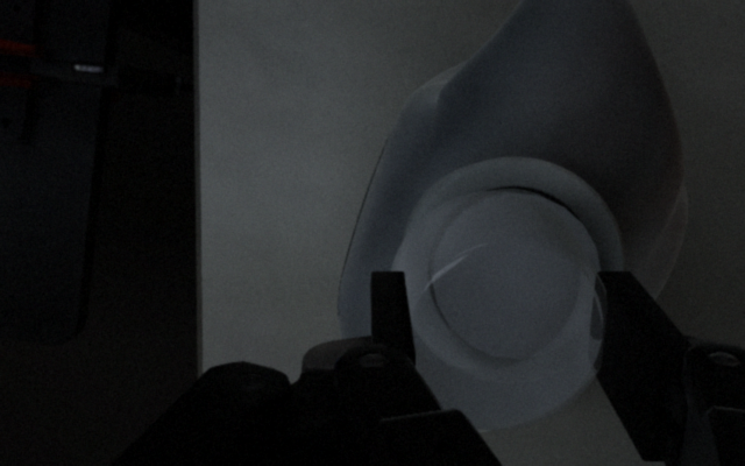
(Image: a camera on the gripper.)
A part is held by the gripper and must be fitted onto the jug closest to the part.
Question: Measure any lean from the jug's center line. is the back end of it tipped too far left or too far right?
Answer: right

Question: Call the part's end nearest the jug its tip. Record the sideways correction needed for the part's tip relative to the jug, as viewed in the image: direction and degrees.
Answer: Right, 6°

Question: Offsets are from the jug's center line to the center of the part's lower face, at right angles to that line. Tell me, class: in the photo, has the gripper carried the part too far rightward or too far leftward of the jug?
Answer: It has carried it too far leftward.

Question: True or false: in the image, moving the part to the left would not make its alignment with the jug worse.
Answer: False

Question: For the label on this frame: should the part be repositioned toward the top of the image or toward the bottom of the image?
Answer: Top

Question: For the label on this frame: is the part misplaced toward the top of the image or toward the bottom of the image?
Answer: Bottom

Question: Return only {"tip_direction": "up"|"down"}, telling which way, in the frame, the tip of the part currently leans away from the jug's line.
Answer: {"tip_direction": "up"}

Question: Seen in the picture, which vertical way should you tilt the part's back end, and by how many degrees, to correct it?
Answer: Up, 16°

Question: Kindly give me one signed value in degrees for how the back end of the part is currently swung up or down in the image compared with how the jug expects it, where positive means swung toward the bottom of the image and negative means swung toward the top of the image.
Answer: +16°
